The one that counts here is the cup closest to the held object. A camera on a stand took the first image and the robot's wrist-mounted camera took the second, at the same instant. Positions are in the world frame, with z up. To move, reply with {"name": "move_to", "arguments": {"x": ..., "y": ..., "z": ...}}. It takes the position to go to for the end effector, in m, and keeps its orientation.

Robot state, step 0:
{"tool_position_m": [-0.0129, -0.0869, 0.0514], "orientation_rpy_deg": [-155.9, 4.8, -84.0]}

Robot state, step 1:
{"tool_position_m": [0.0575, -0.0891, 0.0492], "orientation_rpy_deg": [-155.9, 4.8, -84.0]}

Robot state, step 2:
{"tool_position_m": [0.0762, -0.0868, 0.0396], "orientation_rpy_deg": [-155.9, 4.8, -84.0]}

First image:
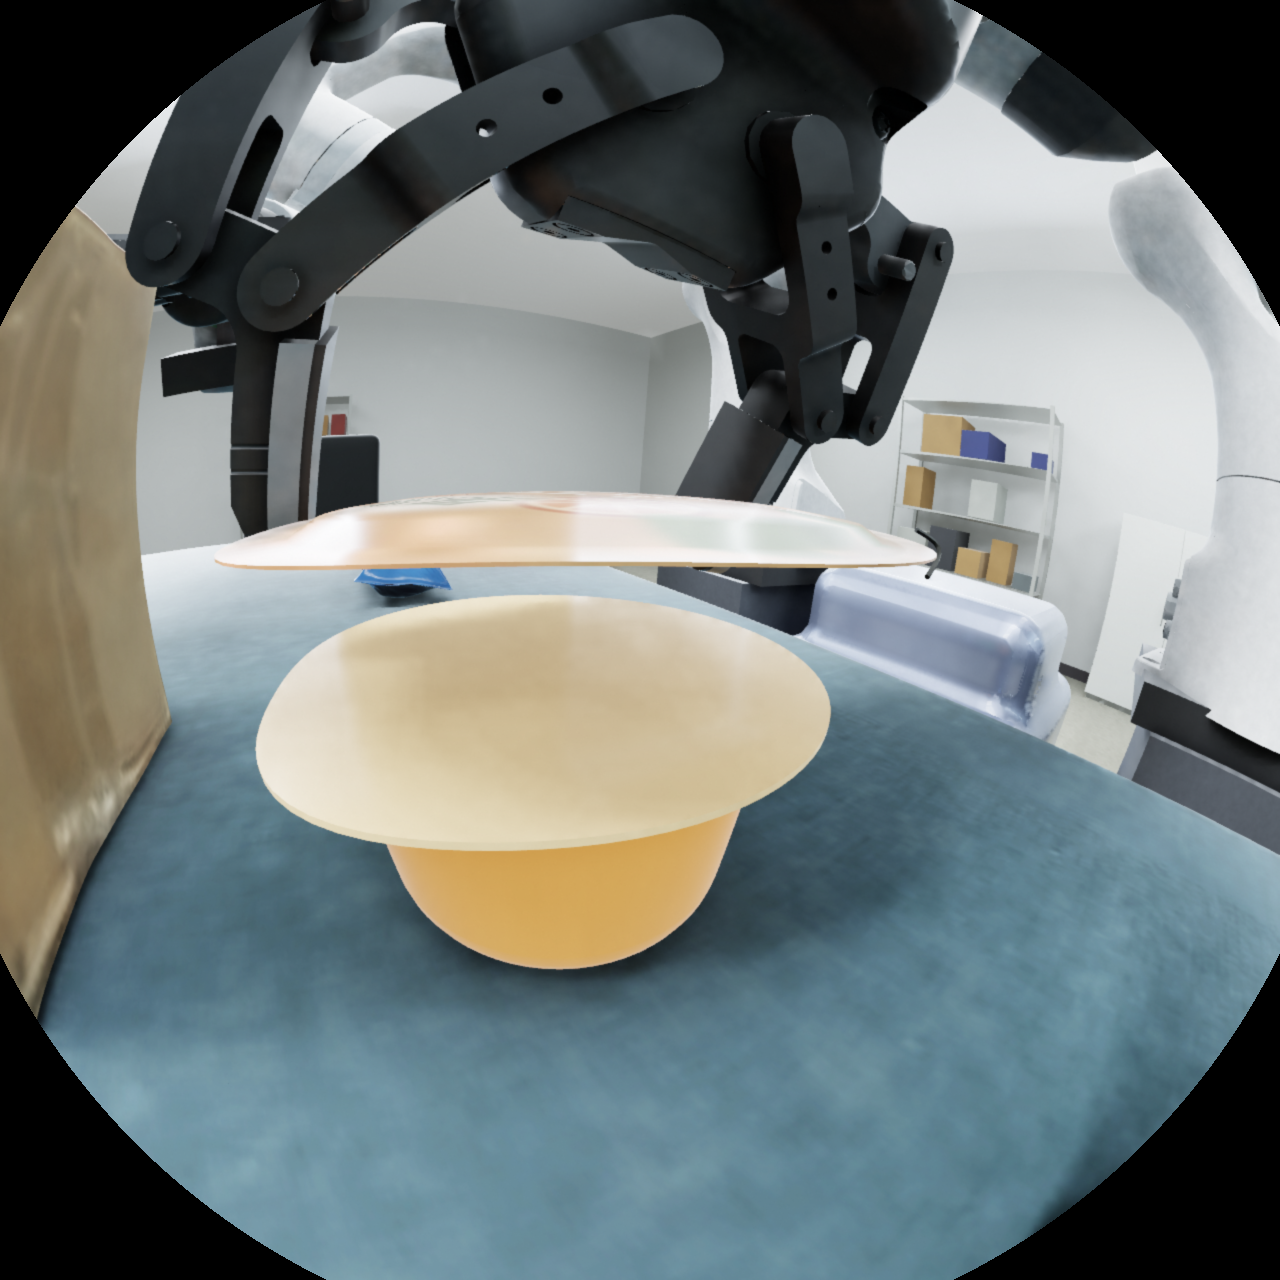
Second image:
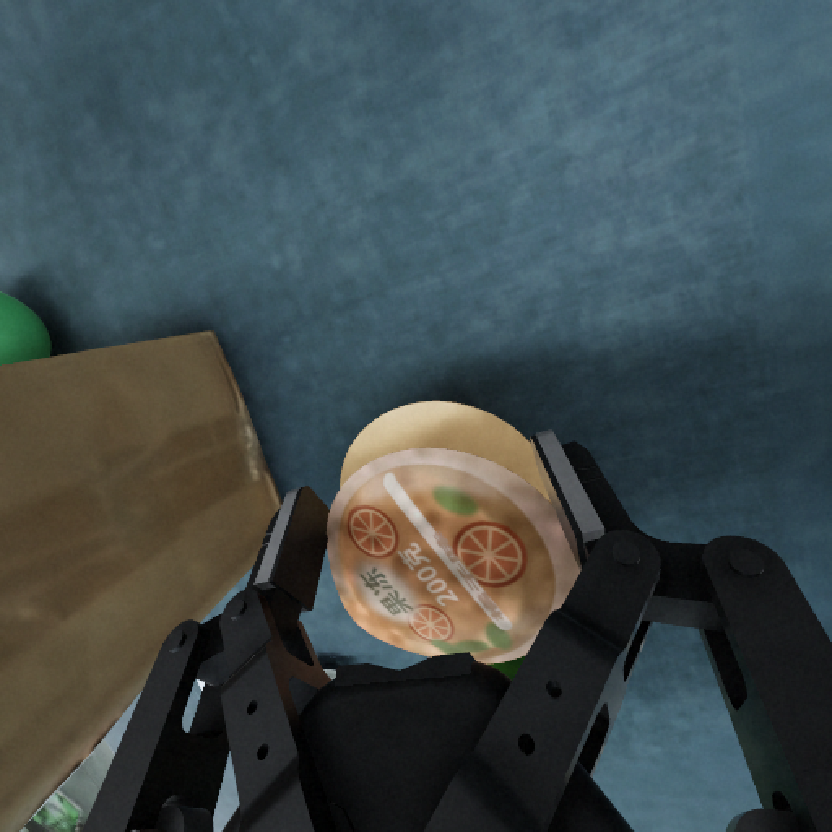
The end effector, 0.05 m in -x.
{"name": "move_to", "arguments": {"x": 0.0262, "y": -0.0868, "z": 0.0396}}

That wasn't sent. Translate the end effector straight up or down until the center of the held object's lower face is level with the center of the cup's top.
{"name": "move_to", "arguments": {"x": 0.0762, "y": -0.0868, "z": 0.0149}}

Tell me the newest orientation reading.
[-155.9, 4.8, -84.0]
